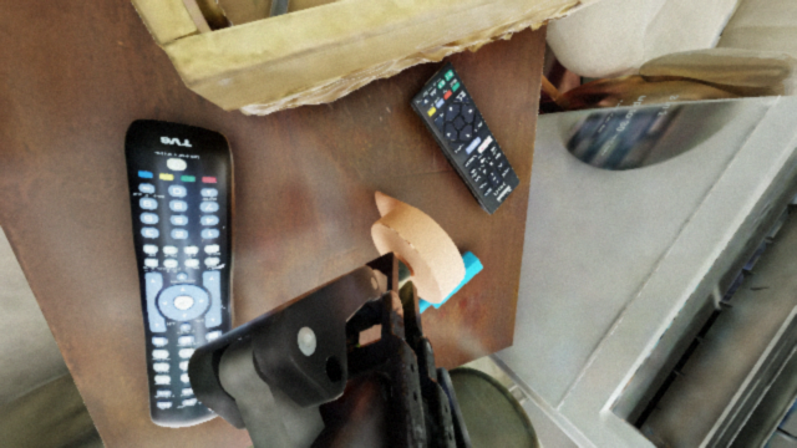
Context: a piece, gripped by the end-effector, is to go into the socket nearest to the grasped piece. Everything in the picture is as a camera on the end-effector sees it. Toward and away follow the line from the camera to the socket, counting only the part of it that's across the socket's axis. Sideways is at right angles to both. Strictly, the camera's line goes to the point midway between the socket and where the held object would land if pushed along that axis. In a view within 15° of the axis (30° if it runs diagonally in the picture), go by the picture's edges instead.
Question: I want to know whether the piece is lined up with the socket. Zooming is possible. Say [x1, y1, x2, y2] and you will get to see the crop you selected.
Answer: [330, 200, 460, 330]
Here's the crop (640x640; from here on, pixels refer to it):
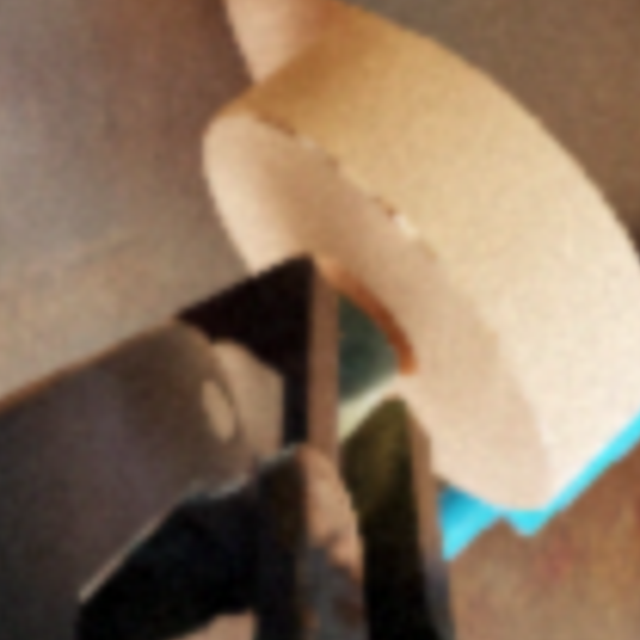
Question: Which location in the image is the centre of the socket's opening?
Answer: [363, 317]
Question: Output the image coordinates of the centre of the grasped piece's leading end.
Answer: [345, 326]
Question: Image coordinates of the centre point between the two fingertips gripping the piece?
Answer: [296, 376]
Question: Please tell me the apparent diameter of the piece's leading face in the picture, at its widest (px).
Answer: 144 px
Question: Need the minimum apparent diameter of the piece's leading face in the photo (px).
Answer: 51 px
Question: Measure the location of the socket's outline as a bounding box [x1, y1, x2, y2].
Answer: [311, 256, 417, 377]
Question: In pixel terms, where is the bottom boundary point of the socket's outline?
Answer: [413, 376]
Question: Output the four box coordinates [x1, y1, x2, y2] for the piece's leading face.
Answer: [291, 273, 402, 378]
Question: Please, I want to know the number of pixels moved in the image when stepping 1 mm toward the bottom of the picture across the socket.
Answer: 7.7
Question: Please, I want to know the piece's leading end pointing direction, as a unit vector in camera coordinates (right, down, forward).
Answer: [0.64, -0.62, 0.45]
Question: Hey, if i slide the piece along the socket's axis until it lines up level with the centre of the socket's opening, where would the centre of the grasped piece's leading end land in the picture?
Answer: [364, 310]
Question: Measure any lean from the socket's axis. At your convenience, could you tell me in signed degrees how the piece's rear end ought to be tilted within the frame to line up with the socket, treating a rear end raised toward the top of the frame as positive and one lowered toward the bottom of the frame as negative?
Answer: +6°
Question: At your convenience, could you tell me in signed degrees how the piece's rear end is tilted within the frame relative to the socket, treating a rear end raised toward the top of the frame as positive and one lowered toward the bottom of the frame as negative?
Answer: -6°
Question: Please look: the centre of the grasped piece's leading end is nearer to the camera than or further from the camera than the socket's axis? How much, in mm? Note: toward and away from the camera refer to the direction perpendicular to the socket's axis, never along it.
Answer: Hard to tell from this view: somewhere between 6.0 mm nearer and 5.0 mm further. A closer look or another angle would help.
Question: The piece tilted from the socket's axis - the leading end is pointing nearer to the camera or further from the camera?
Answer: Further
